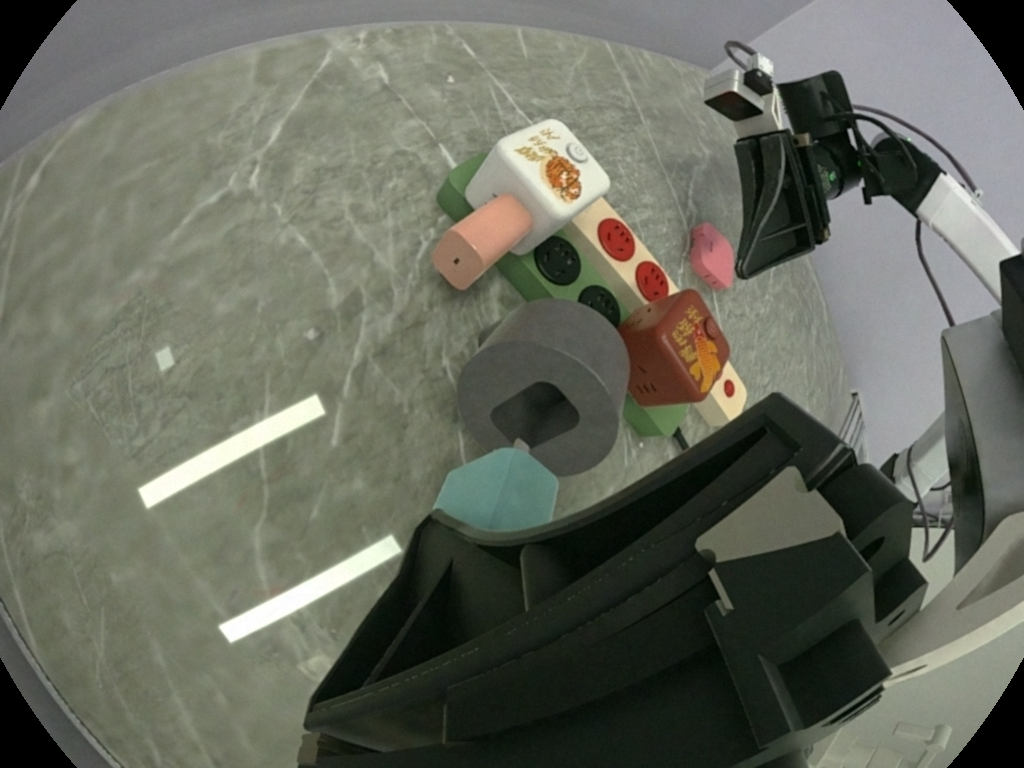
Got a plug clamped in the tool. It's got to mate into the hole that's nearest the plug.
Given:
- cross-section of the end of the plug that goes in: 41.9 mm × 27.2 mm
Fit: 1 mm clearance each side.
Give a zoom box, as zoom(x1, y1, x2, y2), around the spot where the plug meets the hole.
zoom(410, 230, 760, 580)
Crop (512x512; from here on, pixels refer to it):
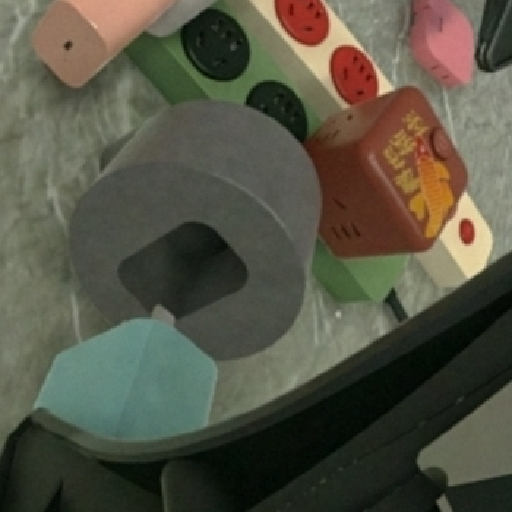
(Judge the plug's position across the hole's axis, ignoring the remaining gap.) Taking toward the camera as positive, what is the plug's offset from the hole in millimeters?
14.2 mm
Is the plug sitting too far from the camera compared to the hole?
No
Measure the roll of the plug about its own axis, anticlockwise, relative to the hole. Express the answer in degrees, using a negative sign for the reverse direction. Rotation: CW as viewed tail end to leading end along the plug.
-1
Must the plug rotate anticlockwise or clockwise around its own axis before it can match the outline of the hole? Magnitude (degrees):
anticlockwise, 1 degree
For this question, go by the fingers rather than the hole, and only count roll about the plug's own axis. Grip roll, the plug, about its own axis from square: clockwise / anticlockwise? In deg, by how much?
0 degrees
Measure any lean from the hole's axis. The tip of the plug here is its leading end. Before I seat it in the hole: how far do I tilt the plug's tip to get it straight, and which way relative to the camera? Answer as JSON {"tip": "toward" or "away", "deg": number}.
{"tip": "away", "deg": 5}
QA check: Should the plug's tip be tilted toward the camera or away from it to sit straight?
The tip should be tilted 5° away from the camera.
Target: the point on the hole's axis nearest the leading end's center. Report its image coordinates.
(141, 353)
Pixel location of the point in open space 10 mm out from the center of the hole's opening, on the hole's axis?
(170, 294)
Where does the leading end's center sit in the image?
(148, 318)
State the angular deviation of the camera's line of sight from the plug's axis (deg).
52 degrees
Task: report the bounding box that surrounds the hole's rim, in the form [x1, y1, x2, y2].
[117, 222, 247, 319]
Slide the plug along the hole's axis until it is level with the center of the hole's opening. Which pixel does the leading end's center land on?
(188, 240)
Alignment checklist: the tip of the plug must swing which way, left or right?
right
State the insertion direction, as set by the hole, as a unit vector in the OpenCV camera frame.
[0.34, -0.54, 0.77]
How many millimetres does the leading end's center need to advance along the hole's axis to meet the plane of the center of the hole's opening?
36.6 mm
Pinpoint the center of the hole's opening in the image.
(180, 274)
